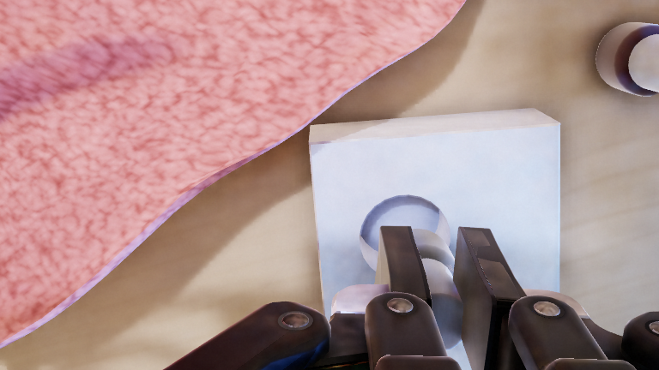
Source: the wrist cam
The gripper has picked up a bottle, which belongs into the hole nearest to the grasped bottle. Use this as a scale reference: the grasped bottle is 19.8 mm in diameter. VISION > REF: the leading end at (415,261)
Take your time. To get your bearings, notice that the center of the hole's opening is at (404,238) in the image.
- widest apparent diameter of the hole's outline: 92 px
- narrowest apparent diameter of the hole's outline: 86 px
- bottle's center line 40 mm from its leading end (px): (436,320)
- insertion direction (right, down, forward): [-0.01, -0.26, 0.97]
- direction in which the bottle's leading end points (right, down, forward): [-0.01, -0.23, 0.97]
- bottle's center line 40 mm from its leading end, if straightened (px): (436,324)

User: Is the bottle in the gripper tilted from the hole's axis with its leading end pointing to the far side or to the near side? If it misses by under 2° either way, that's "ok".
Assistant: ok

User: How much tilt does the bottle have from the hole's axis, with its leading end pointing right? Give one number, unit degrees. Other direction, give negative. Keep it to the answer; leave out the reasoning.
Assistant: 0

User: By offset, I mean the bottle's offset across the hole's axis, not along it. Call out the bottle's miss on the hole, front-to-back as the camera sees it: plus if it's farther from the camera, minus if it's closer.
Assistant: +6.6 mm

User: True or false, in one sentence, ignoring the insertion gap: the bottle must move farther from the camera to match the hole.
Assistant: False, it must not move farther from the camera.
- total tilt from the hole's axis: 1°
